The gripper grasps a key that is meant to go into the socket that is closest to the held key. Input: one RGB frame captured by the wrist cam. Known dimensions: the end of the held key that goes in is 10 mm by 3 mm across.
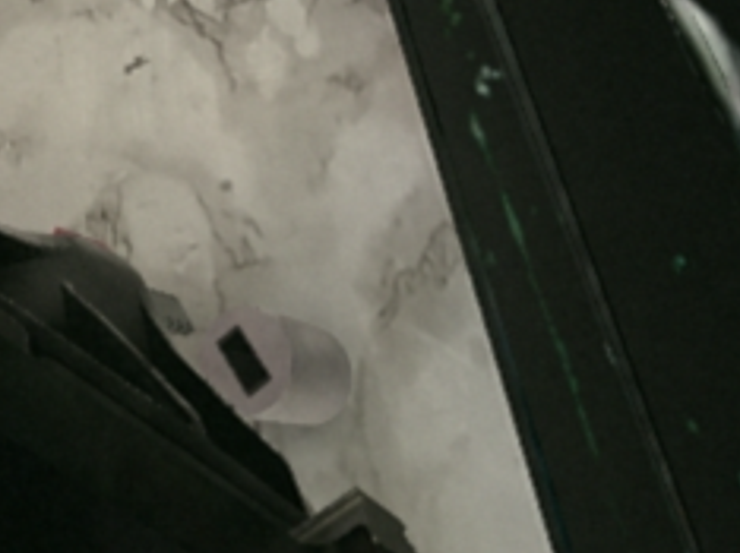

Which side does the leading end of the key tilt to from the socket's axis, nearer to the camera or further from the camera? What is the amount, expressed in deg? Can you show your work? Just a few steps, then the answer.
If it were straight, the key would be seen about 33° from end-on
It's seen about 32° from end-on
Its tail end leans 33 - 32 = 1° nearer to the camera, so its leading end points further from the camera
Answer: Further, 1°
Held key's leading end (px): (187, 318)
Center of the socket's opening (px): (243, 360)
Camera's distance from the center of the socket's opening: 24.0 cm
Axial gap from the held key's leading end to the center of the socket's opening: 27.2 mm
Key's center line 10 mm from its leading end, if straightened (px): (164, 312)
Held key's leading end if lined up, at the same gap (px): (186, 348)
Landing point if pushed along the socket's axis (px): (243, 332)
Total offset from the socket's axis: 6.9 mm
